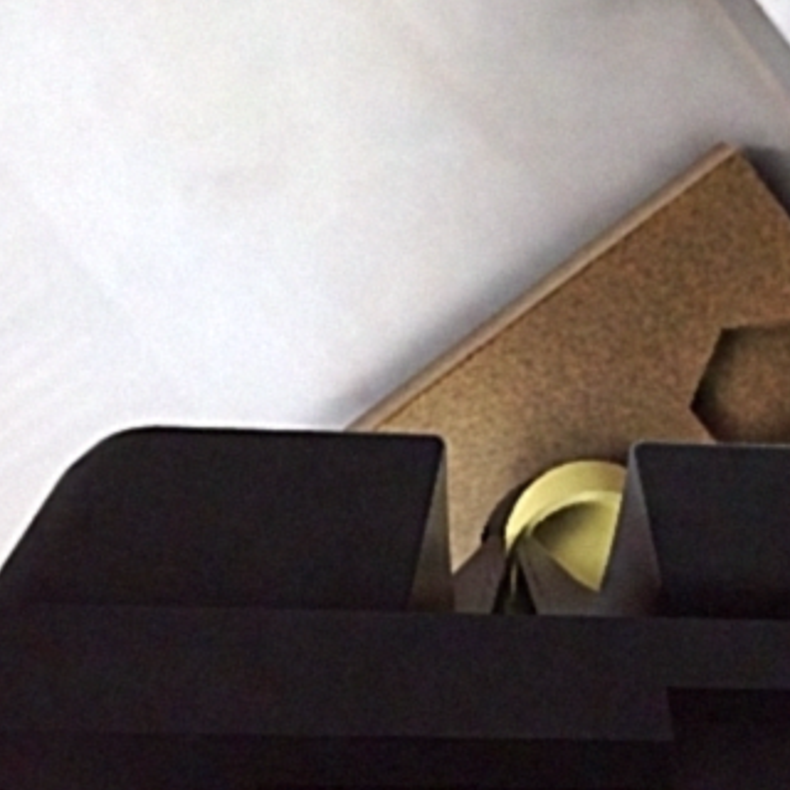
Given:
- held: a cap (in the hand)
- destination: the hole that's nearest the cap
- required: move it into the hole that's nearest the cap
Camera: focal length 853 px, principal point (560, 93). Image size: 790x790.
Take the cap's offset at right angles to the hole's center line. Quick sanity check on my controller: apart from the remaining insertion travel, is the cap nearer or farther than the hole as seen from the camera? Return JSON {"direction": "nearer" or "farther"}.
{"direction": "nearer"}

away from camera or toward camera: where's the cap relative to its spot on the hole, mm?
toward camera, 6.9 mm

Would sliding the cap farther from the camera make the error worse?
No

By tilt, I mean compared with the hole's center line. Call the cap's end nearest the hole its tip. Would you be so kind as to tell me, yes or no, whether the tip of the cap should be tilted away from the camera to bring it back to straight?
No

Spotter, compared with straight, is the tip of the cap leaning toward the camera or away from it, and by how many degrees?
Away from the camera, 2.4°

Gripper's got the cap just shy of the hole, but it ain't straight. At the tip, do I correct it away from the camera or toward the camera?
Toward

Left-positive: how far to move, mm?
4.9 mm
